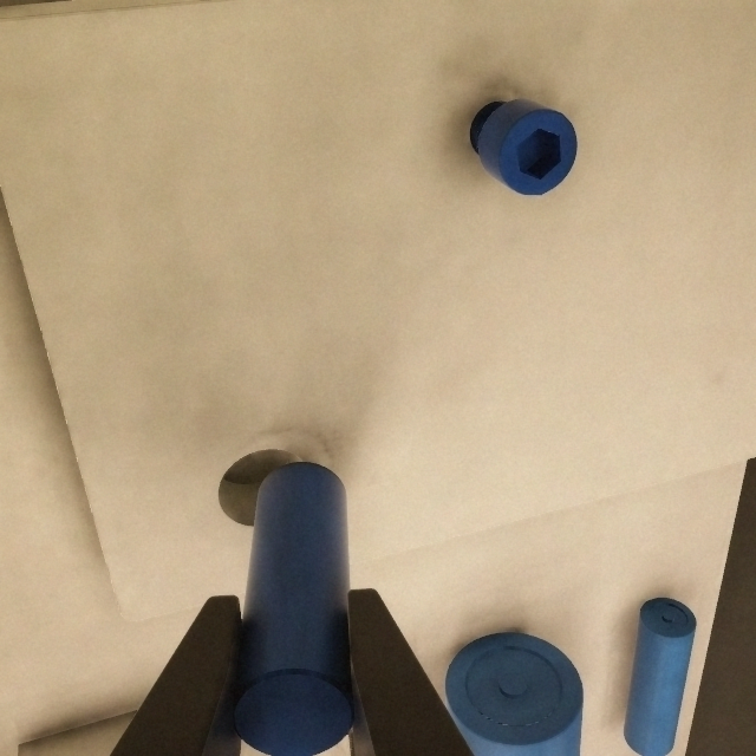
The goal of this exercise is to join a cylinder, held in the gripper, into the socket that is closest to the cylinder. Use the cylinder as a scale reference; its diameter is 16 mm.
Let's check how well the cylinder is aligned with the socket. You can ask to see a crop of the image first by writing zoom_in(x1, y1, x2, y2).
zoom_in(170, 396, 530, 756)
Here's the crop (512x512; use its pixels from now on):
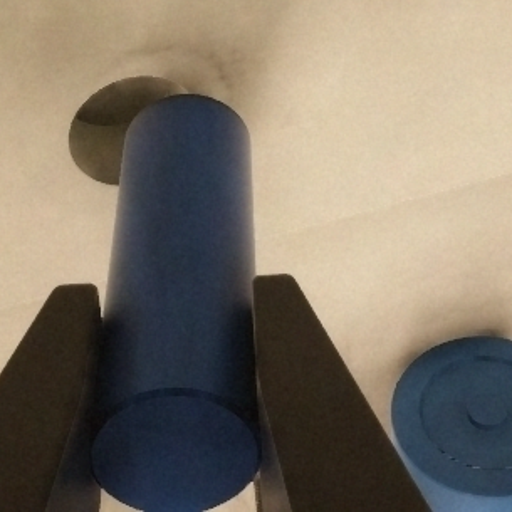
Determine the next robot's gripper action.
Tilt the cylinder's rear end 14° right and 7° away from the camera, pivoting on its leading end. Shift the cylinder 5.6 mm left and 1.6 mm toward the camera. Then push it straight in.
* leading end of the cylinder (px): (188, 145)
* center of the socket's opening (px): (135, 132)
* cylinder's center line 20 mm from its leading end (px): (183, 247)
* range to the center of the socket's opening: 15.8 cm
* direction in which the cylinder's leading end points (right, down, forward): [-0.05, -0.44, 0.89]
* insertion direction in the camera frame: [-0.31, -0.47, 0.82]
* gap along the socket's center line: 4.3 mm
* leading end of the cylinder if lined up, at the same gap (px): (142, 152)
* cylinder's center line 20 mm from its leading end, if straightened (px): (230, 249)
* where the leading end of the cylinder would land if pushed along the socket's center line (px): (179, 125)
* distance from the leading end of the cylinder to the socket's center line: 5.9 mm
